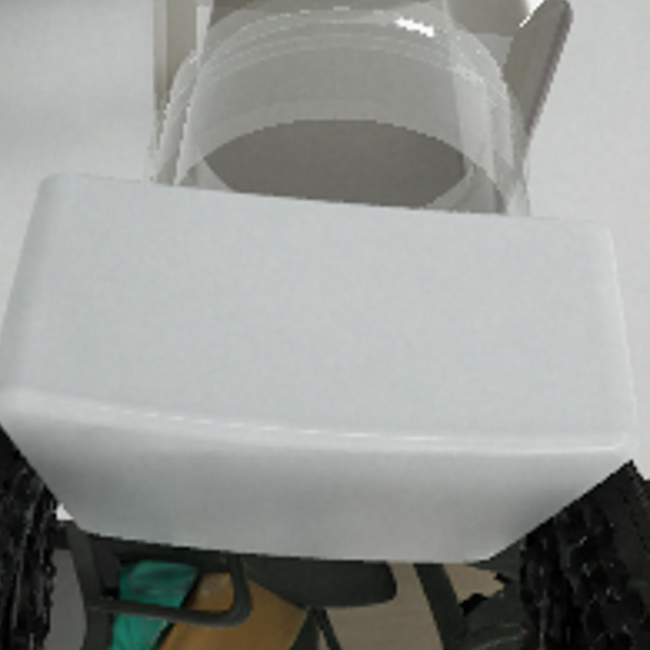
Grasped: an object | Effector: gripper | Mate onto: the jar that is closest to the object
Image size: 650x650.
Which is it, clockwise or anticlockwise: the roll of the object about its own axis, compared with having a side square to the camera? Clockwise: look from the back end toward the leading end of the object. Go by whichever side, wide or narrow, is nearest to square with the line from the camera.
Clockwise

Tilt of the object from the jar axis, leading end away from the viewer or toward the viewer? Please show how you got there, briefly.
Leading end at (308, 326)
20 mm back along its center line: (299, 480)
If it were straight, that would be at (303, 471)
The difference has a component of 11.3 px away from the viewer
At about 3.5 px/mm, that's 11.3 / 3.5 = 3.2 mm
Its back end leans asin(3.2 / 20) = 9° that way, so its leading end points toward the viewer
Answer: Toward

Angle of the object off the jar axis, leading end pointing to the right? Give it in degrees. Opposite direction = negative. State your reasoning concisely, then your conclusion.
Leading end at (308, 326)
20 mm back along its center line: (299, 480)
If it were straight, that would be at (303, 471)
The difference has a component of 3.9 px to the left
At about 8.97 px/mm, that's 3.9 / 8.97 = 0.4 mm
Its back end leans asin(0.4 / 20) = 1° that way, so its leading end points to the right
Answer: 1
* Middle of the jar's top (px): (337, 243)
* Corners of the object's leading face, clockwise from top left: (30, 165), (623, 219), (484, 413), (100, 381)
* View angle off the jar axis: 51°
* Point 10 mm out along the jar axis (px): (336, 304)
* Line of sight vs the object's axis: 66°
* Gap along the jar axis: 13.5 mm
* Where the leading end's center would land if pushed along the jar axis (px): (311, 242)
